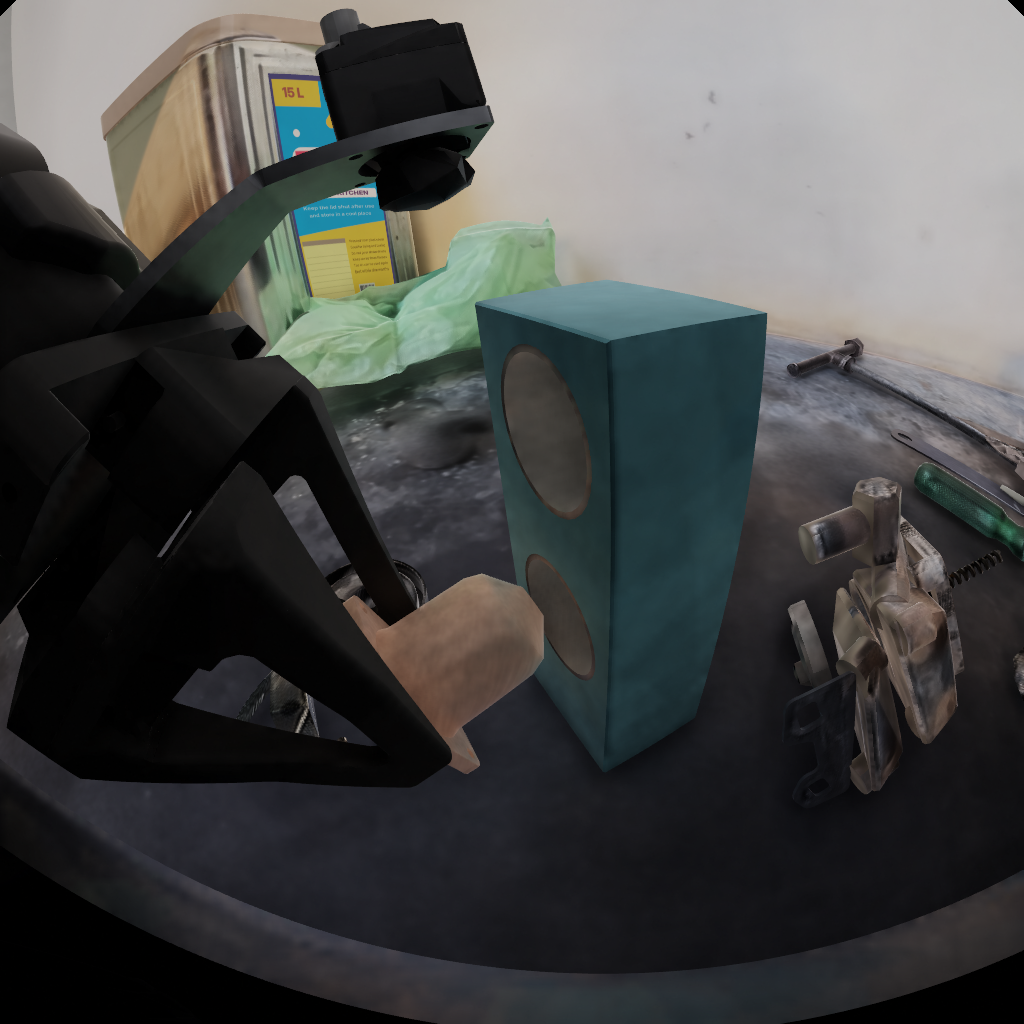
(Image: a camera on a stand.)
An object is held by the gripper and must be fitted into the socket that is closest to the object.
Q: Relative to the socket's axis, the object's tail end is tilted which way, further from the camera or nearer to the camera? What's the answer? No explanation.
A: Further

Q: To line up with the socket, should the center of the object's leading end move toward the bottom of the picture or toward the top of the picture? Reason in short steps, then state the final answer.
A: Leading end at (533, 601), socket at (557, 618)
Gap along the axis ≈ 4.2 mm
Pushed straight in, it lands at (547, 595)
Its miss has a component of 25.3 px toward the top of the picture
Scale that way ≈ 3.81 px/mm
Offset = 25.3 / 3.81 = 6.6 mm
Answer: Down

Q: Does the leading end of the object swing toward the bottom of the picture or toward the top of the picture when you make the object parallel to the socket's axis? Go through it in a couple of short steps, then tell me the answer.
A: Leading end at (533, 601)
30 mm back along its center line: (439, 667)
If it were straight, that would be at (425, 646)
The difference has a component of 24.5 px toward the bottom of the picture
At about 3.93 px/mm, that's 24.5 / 3.93 = 6.2 mm
Its tail end leans asin(6.2 / 30) = 12° that way, so its leading end points toward the top of the picture
Answer: Down

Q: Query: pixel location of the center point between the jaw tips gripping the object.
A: (419, 696)

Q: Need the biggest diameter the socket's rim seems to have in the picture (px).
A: 127

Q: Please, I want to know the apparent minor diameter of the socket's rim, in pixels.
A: 39

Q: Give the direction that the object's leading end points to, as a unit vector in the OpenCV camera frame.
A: [0.81, -0.58, 0.10]

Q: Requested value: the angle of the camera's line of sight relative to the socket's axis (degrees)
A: 72

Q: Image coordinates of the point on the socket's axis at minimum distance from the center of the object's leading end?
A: (543, 624)

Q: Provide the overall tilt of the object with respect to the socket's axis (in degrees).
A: 19
